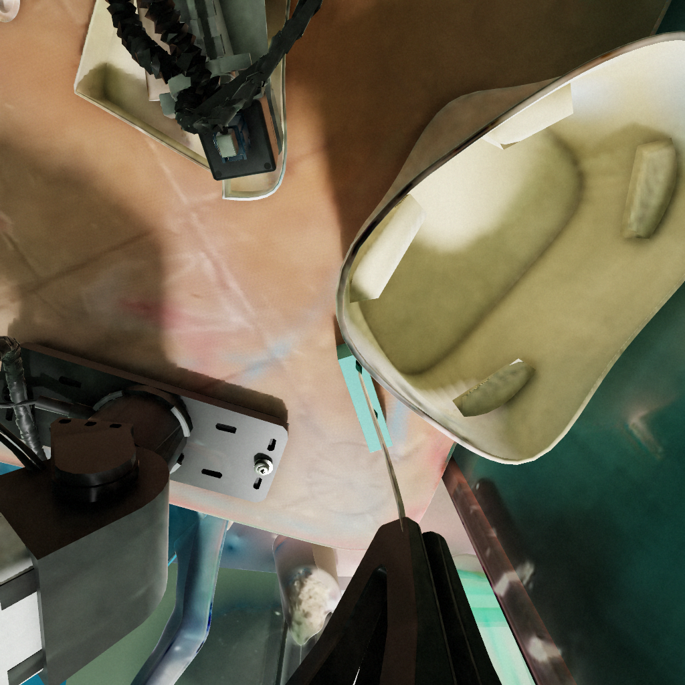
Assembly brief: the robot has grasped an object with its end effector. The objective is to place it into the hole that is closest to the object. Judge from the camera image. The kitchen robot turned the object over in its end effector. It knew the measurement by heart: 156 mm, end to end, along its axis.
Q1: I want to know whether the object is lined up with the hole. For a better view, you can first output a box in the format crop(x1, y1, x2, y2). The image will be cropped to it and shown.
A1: crop(320, 320, 420, 420)
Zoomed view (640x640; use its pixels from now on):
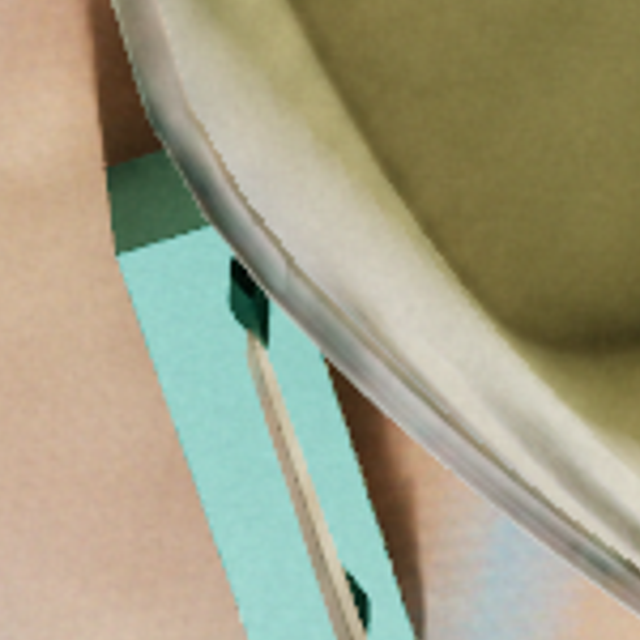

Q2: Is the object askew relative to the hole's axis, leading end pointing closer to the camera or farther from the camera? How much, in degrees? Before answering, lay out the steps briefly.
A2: If it were straight, the object would be seen about 22° from end-on
It's seen about 21° from end-on
Its back end leans 22 - 21 = 1° closer to the camera, so its leading end points farther from the camera
So: Farther, 1°

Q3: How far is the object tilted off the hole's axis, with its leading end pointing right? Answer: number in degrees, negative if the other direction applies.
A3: -1

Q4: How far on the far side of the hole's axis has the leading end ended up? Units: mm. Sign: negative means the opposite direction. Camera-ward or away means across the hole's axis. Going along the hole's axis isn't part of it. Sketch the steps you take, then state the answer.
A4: Leading end at [256, 354], hole at [249, 302]
Gap along the axis ≈ 27.1 mm
Pushed straight in, it lands at [233, 261]
Its miss has a component of 43.7 px closer to the camera
Scale that way ≈ 8.89 px/mm
Offset = 43.7 / 8.89 = 4.9 mm
So: -4.9
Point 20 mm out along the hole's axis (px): [267, 372]
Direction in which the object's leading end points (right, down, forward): [-0.06, -0.26, 0.96]
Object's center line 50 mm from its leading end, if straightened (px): [314, 587]
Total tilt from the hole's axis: 1°
